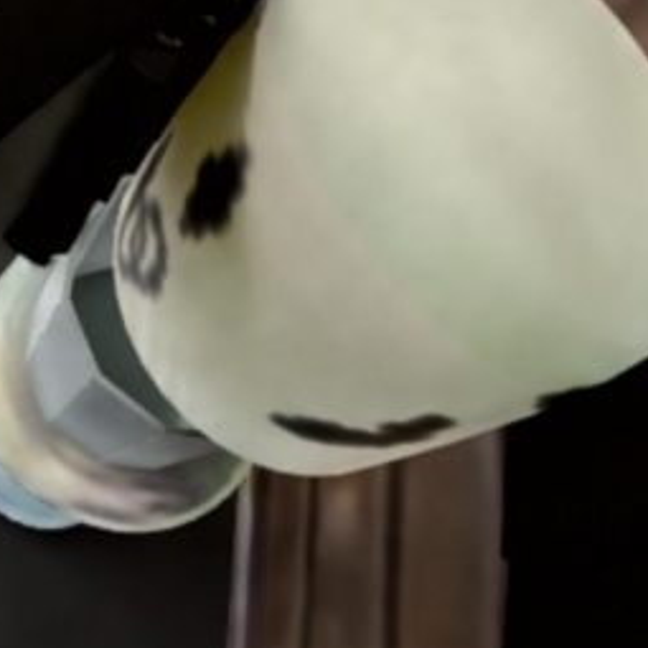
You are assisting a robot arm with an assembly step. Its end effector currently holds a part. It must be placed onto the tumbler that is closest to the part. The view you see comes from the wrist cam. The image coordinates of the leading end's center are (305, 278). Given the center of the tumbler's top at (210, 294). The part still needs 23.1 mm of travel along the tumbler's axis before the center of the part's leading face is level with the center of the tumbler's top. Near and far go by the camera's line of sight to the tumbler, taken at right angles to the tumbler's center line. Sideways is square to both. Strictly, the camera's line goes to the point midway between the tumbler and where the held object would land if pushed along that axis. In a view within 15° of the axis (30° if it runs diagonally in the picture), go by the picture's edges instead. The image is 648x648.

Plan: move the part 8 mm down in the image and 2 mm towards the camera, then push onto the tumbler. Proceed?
No. That move goes the wrong way. Move the part 8 mm up in the image and 2 mm towards the camera. Then slide it straight on.
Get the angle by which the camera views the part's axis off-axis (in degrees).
40°
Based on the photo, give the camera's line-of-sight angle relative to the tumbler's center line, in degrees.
32°
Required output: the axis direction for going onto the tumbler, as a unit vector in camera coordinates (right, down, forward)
[-0.50, 0.47, 0.72]
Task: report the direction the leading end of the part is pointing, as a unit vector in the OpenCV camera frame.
[-0.50, 0.48, 0.72]
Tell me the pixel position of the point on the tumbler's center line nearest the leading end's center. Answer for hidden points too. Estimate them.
(266, 245)
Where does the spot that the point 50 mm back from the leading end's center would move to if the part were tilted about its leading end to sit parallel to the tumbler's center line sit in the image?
(536, 107)
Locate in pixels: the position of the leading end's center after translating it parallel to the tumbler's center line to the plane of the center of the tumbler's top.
(243, 322)
